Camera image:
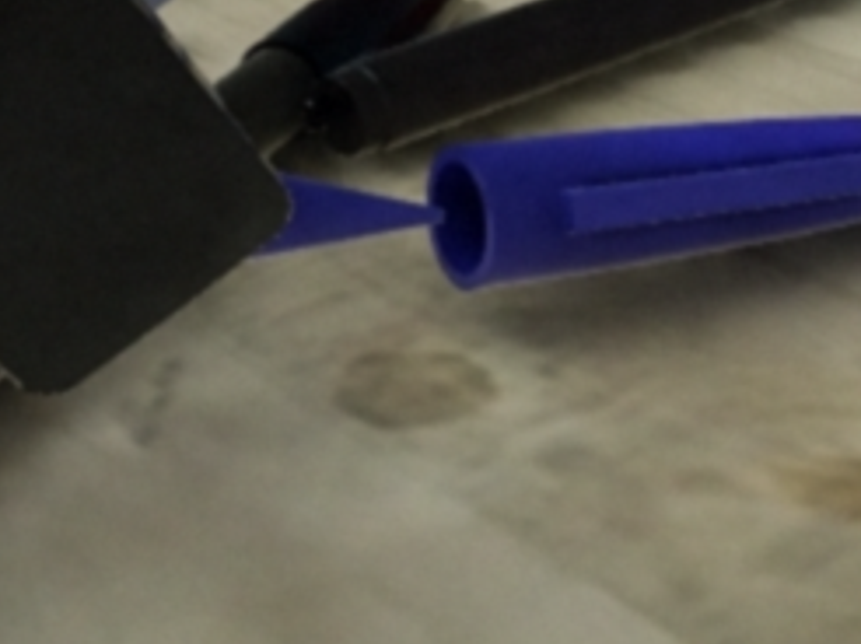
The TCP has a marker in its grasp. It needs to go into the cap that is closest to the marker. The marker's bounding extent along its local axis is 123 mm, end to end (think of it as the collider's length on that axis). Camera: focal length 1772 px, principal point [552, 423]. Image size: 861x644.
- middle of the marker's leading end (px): [443, 215]
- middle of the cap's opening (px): [459, 218]
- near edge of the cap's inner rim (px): [485, 215]
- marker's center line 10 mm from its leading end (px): [318, 214]
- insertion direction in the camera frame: [0.86, -0.17, 0.48]
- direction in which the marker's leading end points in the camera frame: [0.90, -0.04, 0.43]
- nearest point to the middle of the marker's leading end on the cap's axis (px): [408, 225]
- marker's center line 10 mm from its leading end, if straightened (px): [322, 230]
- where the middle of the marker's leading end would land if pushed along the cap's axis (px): [495, 209]
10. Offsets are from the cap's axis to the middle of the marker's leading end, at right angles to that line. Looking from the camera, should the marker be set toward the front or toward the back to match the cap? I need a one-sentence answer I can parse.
It should be set toward the back.
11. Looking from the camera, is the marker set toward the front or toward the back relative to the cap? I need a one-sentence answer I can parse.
It is set toward the front.
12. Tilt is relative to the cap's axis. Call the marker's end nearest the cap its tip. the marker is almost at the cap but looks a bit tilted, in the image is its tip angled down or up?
its tip is angled down.
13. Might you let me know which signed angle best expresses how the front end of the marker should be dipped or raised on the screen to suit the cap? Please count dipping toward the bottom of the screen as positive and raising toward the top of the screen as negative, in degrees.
-7°
